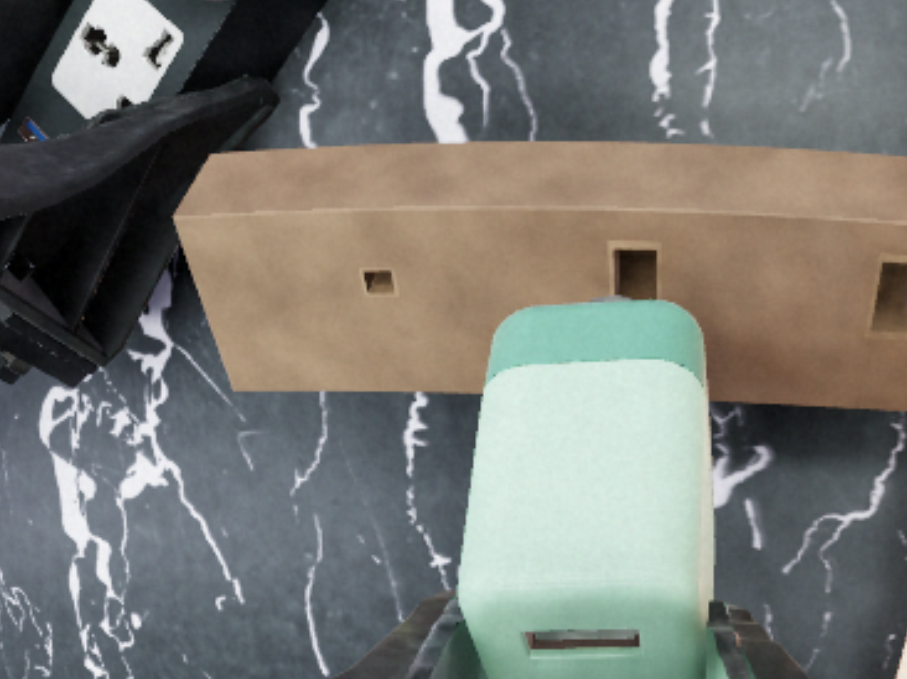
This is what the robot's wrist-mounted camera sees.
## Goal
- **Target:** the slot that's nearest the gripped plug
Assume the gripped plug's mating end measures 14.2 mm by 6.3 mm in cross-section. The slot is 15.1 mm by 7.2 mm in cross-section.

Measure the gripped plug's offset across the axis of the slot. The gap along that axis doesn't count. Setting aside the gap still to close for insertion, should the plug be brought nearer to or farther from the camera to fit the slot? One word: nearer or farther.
farther
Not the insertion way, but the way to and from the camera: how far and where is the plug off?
8.3 mm too close to the camera
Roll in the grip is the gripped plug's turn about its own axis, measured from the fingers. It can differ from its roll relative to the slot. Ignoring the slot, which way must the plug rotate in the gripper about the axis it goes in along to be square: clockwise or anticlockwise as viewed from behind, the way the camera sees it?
clockwise
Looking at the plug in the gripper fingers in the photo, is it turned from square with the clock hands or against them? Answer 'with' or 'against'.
against
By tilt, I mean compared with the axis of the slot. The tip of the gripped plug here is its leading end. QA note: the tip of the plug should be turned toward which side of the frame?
Right
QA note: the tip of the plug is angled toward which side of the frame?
Left
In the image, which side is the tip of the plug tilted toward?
Left
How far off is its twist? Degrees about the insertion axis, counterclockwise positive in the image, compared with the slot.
+5.0
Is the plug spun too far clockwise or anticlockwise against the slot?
anticlockwise
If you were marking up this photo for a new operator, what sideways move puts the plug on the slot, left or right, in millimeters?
Right, 2.4 mm
